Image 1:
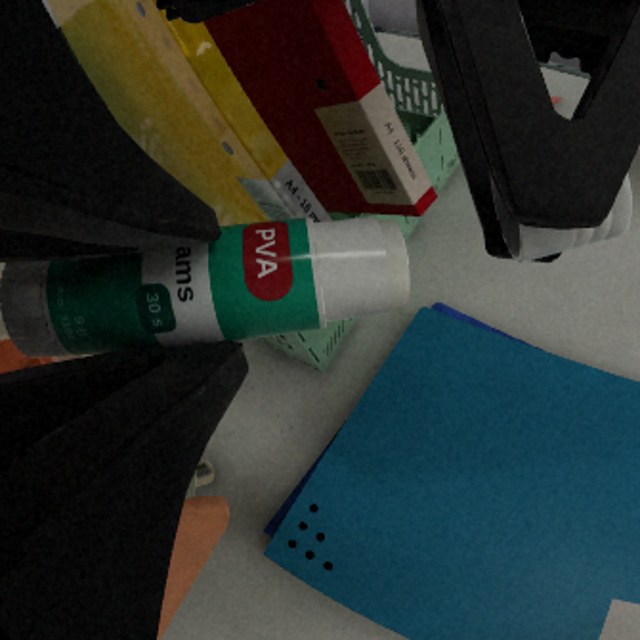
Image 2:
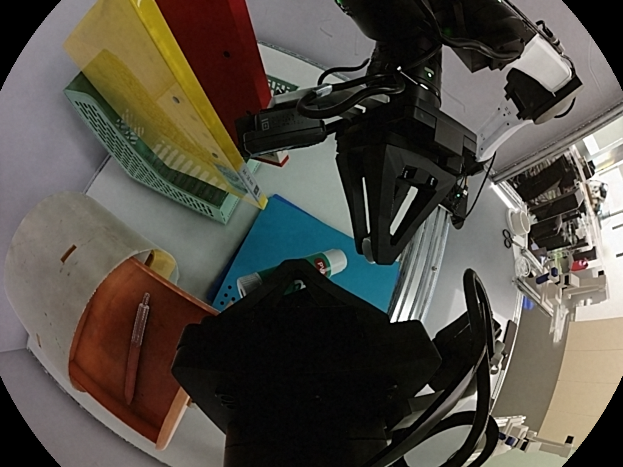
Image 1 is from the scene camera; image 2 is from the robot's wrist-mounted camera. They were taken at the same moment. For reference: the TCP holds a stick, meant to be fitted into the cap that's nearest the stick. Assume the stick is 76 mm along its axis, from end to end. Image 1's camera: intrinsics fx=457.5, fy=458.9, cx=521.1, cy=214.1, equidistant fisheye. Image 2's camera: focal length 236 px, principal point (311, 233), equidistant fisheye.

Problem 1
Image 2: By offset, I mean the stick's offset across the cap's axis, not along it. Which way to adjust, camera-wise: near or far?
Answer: Near.
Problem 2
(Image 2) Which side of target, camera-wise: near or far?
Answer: Far.
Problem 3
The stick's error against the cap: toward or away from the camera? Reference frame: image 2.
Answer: Away
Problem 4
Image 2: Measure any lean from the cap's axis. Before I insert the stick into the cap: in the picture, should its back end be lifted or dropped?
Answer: Lifted
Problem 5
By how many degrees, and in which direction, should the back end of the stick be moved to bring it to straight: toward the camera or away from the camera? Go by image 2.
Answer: 16°, away from the camera
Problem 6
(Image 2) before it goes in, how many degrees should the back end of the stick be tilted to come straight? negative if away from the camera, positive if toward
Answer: -16°
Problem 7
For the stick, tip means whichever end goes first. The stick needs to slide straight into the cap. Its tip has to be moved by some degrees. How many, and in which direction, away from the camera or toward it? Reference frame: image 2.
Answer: 16 degrees, toward the camera.
